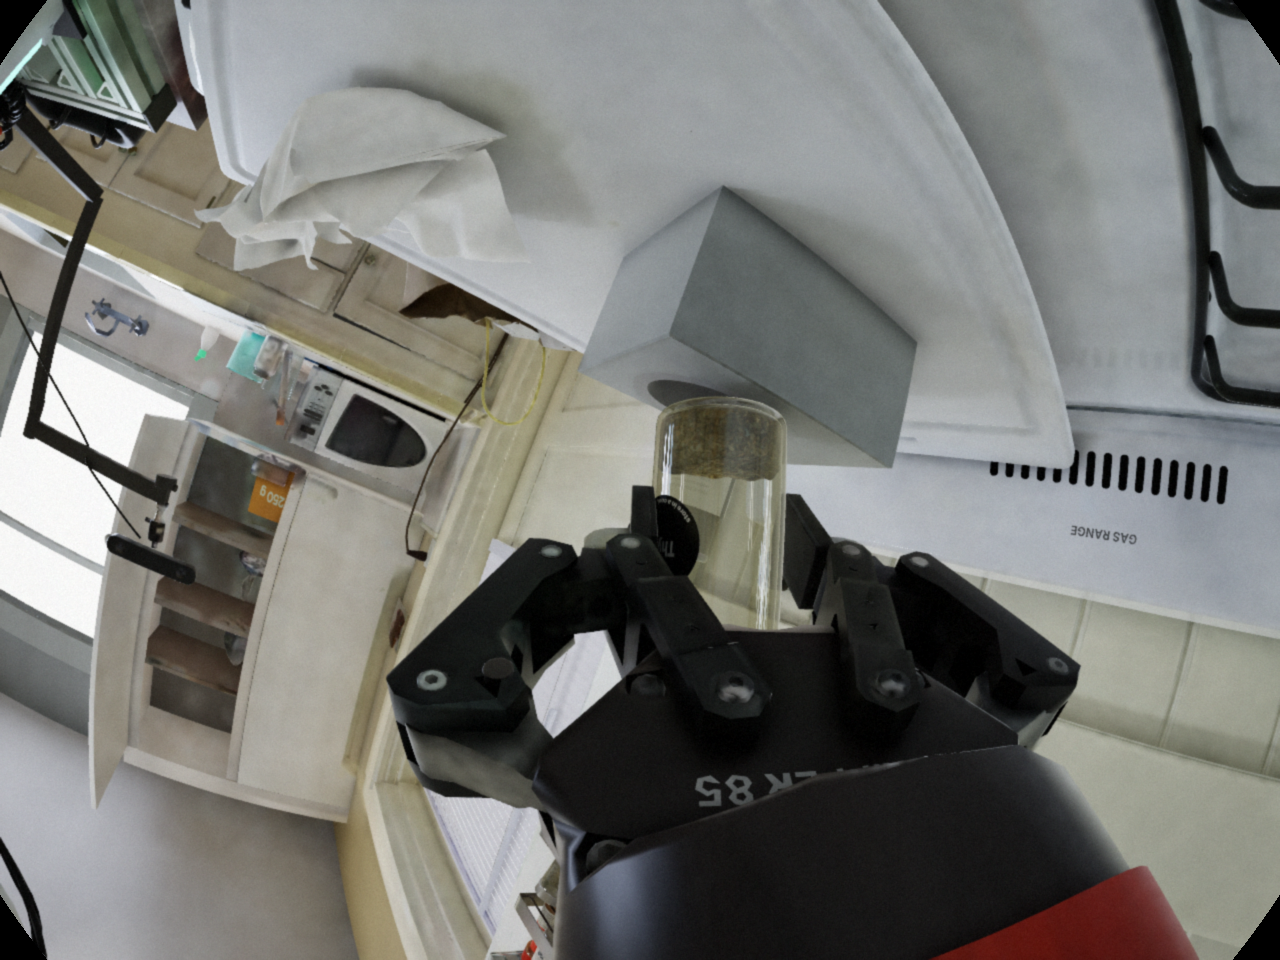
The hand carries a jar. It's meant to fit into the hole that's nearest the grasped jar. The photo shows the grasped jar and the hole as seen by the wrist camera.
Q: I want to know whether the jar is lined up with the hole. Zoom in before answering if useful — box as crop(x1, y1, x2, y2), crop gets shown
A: crop(560, 240, 1000, 680)
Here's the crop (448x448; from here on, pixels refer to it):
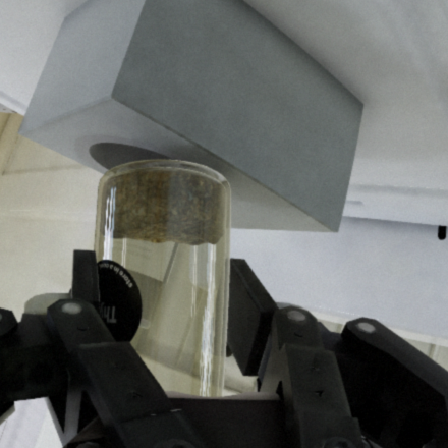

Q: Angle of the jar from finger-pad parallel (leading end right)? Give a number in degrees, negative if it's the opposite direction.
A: +1.2

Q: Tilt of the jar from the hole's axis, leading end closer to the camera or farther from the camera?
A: farther

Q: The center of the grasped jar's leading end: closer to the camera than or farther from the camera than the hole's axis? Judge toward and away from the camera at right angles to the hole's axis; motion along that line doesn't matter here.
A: closer

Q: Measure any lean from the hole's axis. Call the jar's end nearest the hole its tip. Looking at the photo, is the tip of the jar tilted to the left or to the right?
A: To the left.

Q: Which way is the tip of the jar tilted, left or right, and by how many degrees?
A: Left, 15.0 degrees

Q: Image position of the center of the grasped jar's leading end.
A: (165, 176)

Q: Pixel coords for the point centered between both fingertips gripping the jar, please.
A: (155, 279)

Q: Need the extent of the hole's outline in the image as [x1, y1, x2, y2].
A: [89, 142, 209, 194]

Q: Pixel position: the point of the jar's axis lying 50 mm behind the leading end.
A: (157, 331)

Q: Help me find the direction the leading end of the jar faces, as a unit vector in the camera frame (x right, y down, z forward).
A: [0.07, -0.98, 0.16]

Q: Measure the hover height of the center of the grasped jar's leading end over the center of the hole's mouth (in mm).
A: 6.5 mm

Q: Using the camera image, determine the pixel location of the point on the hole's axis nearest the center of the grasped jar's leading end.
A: (143, 186)

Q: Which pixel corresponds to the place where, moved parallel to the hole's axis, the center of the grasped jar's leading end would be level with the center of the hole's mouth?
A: (170, 158)
